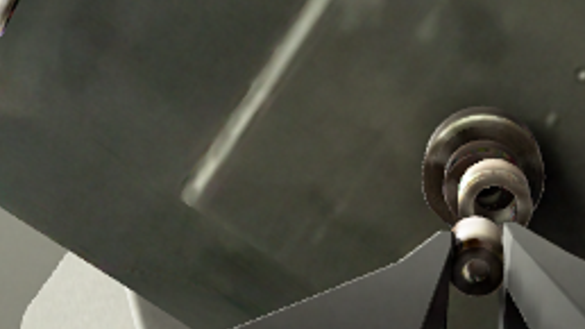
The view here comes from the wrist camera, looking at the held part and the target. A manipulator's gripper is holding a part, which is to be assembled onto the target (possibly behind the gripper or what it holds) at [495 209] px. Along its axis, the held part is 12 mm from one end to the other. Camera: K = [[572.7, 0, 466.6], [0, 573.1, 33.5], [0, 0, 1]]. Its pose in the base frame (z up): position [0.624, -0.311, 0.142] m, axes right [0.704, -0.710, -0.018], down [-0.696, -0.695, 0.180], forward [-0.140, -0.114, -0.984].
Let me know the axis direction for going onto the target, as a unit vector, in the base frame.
[0.00, 0.00, -1.00]
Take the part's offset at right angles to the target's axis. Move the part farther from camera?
No
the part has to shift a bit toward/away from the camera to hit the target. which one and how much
toward, 4.6 mm
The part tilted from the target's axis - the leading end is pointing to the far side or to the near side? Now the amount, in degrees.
Near side, 1°
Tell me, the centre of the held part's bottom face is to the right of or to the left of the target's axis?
Left
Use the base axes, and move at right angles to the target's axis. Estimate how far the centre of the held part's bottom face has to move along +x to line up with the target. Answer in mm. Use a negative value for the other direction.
6.1
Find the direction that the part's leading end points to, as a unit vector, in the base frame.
[0.02, 0.02, -1.00]
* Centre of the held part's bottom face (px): (476, 239)
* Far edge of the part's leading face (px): (477, 264)
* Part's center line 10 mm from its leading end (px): (476, 268)
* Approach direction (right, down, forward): [0.02, -0.18, 0.98]
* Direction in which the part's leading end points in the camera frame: [0.02, -0.21, 0.98]
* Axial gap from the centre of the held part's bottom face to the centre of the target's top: 4.0 mm
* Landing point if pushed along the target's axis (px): (476, 229)
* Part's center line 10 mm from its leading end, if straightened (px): (476, 267)
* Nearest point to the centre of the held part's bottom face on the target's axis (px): (495, 218)
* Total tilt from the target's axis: 1°
